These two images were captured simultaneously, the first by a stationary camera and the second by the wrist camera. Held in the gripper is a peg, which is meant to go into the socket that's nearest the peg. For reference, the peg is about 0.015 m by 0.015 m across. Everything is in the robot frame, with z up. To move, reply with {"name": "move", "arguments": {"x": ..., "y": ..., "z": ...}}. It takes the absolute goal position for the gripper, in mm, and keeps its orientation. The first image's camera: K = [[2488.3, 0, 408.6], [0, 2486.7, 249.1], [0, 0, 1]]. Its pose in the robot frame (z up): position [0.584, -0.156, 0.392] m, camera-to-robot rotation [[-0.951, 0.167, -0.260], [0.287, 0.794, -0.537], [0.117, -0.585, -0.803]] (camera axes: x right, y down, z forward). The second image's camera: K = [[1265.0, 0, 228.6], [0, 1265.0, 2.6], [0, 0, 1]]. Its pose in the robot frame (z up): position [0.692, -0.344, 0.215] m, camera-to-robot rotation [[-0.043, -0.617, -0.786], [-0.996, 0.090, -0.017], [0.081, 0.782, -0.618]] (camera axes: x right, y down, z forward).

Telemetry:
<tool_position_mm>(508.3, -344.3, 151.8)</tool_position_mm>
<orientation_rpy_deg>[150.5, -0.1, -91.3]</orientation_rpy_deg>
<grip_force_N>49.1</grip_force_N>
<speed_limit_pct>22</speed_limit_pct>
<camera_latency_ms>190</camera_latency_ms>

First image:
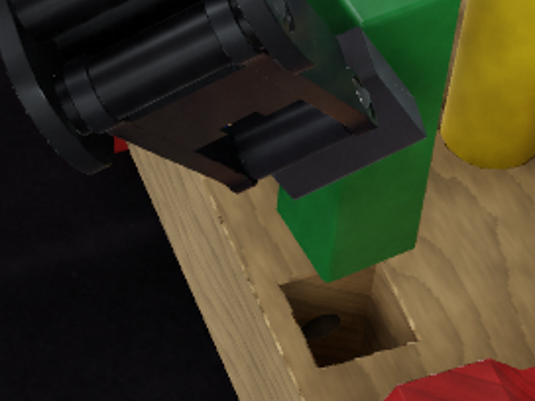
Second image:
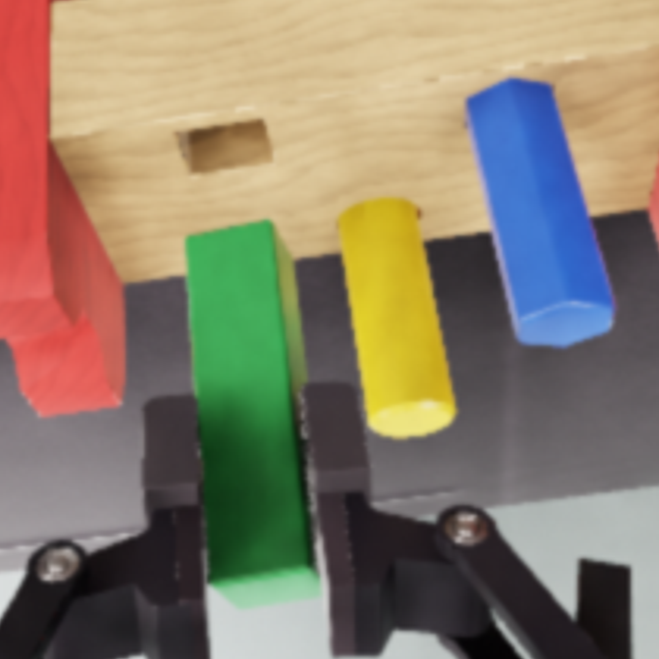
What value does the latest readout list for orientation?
[150.5, -0.1, -91.3]

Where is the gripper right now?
(508.3, -344.3, 151.8)
